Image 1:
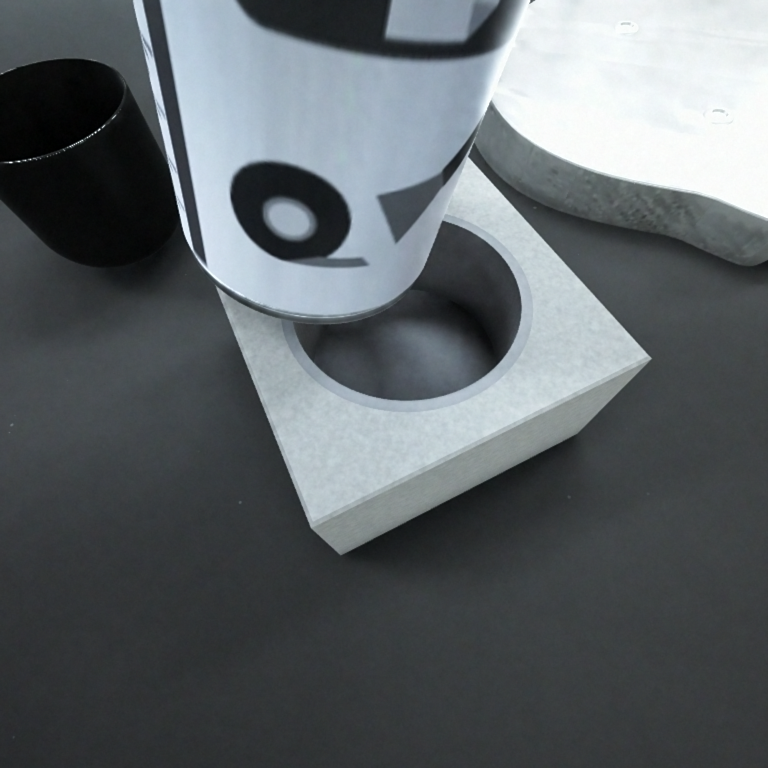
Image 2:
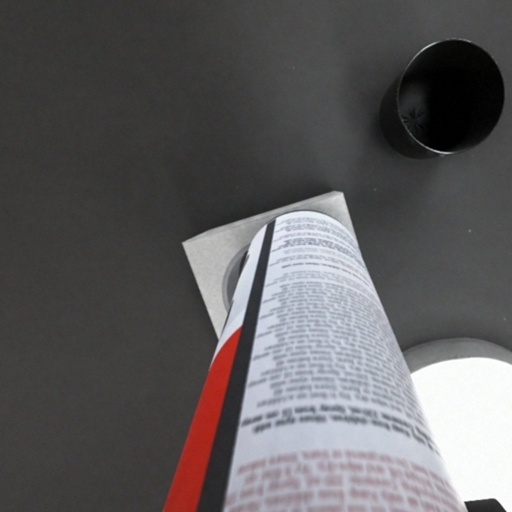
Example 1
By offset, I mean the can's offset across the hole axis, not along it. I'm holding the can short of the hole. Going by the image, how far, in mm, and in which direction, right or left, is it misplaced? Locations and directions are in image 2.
10.2 mm, right

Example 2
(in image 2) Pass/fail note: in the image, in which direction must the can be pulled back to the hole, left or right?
Left

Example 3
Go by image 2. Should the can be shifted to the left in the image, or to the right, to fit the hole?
It should be shifted to the left.

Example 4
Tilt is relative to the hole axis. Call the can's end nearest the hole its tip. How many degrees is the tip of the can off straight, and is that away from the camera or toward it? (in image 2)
14°, toward the camera

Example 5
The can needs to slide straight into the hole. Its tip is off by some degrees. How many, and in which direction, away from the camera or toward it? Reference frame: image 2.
14 degrees, toward the camera.

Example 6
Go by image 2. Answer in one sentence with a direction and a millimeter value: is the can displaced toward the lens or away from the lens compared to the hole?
It is displaced 21.0 mm toward the lens.

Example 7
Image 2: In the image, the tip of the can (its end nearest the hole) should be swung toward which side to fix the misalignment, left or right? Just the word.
right

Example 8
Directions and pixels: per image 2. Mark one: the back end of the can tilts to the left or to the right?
right
